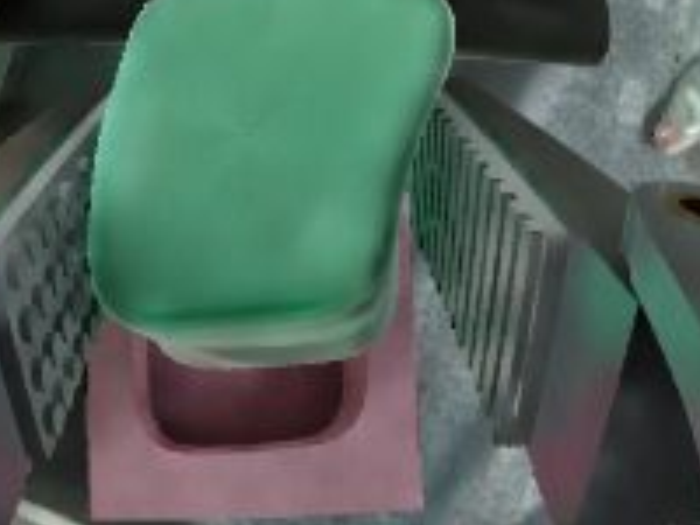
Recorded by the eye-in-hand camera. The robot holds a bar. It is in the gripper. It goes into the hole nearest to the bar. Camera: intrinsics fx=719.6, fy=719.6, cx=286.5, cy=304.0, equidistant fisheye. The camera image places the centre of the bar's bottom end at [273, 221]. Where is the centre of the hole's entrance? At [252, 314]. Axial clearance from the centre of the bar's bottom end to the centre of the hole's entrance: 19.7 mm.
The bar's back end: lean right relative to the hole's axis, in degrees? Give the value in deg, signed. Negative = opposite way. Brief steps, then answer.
Bottom at [273, 221]
30 mm back along its center line: [270, 166]
If it were straight, that would be at [291, 157]
The difference has a component of 20.7 px left
At about 8.29 px/mm, that's 20.7 / 8.29 = 2.5 mm
Its back end leans asin(2.5 / 30) = 5° that way, so its bottom points right
=> -5
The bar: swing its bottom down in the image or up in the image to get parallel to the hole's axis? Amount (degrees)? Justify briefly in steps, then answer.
Bottom at [273, 221]
30 mm back along its center line: [270, 166]
If it were straight, that would be at [291, 157]
The difference has a component of 8.7 px down in the image
At about 7.77 px/mm, that's 8.7 / 7.77 = 1.1 mm
Its back end leans asin(1.1 / 30) = 2° that way, so its bottom points up in the image
=> 2 degrees down
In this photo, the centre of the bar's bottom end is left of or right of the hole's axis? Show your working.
Bottom at [273, 221], hole at [252, 314]
Gap along the axis ≈ 19.7 mm
Pushed straight in, it lands at [266, 248]
Its miss has a component of 13.5 px right
Scale that way ≈ 5.38 px/mm
Offset = 13.5 / 5.38 = 2.5 mm
=> right
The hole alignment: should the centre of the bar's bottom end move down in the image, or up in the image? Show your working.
Bottom at [273, 221], hole at [252, 314]
Gap along the axis ≈ 19.7 mm
Pushed straight in, it lands at [266, 248]
Its miss has a component of 66.3 px up in the image
Scale that way ≈ 5.3 px/mm
Offset = 66.3 / 5.3 = 12.5 mm
=> down
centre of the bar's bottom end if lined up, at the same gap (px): [257, 298]
